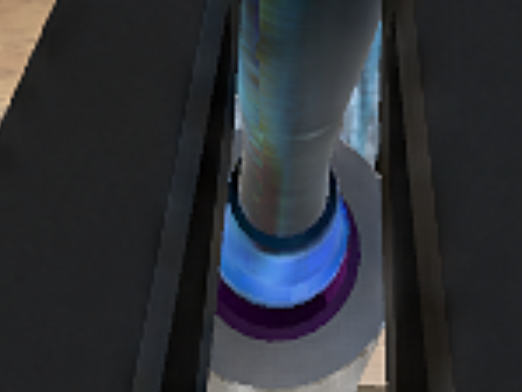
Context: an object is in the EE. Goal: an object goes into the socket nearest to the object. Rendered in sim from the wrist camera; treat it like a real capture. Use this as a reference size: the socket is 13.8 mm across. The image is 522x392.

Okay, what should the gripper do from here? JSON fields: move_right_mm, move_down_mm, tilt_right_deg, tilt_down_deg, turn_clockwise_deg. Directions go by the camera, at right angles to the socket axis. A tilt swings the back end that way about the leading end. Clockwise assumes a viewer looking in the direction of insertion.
{"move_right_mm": 0.1, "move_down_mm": -0.3, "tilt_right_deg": 0, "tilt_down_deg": 6, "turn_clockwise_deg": 0}
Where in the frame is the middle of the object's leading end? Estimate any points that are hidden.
(278, 236)
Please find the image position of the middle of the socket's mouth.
(277, 250)
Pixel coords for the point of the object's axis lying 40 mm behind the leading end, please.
(296, 64)
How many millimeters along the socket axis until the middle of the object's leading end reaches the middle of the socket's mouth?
Hard to tell from nearly end-on: about 2 to 20 mm. A look from the side would help.
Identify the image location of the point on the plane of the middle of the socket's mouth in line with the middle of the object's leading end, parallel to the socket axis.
(276, 253)
